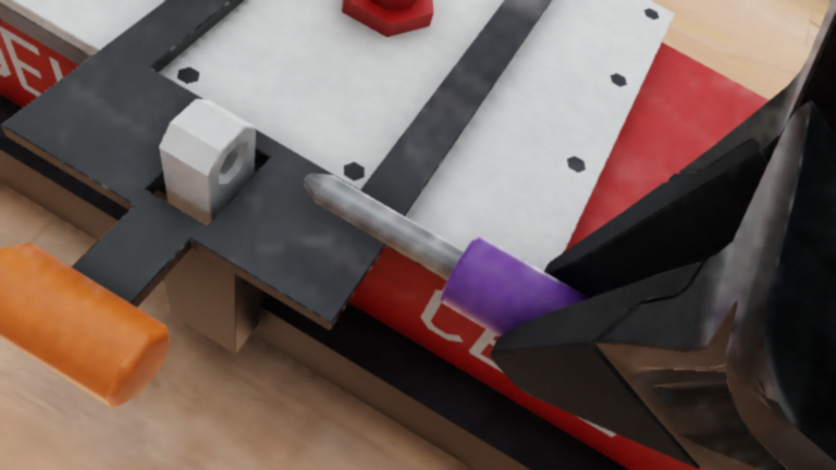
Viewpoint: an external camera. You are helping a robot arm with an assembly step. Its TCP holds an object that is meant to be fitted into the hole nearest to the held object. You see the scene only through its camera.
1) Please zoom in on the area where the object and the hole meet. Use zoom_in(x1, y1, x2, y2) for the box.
zoom_in(130, 0, 450, 320)
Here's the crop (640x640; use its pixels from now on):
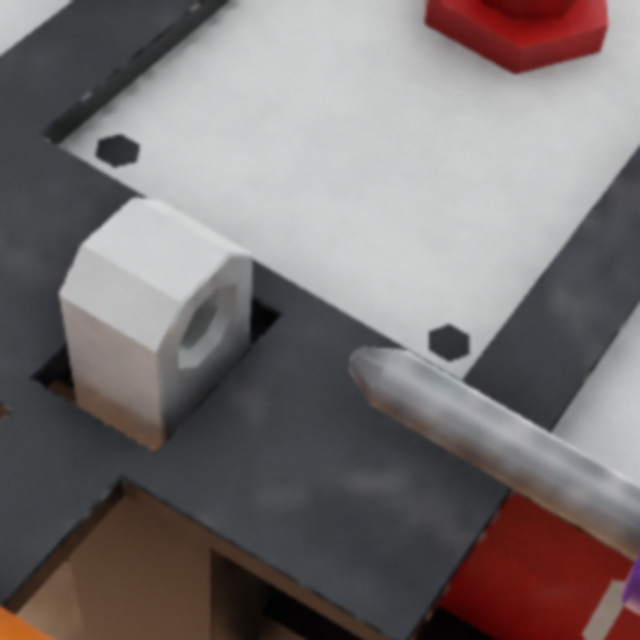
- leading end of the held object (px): (354, 357)
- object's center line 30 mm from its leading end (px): (617, 510)
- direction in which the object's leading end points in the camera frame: [-0.86, -0.50, 0.12]
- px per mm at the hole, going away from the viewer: 3.5
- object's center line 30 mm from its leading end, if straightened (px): (616, 512)
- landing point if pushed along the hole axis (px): (211, 273)
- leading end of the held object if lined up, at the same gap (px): (343, 406)
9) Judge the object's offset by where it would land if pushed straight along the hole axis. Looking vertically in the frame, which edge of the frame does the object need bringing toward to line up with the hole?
The bottom edge
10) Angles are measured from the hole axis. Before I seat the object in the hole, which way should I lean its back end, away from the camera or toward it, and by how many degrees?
Away from the camera, by 3.0 degrees.
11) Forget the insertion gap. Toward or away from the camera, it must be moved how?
Away from the camera
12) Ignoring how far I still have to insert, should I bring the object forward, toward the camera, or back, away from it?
I should bring it back.
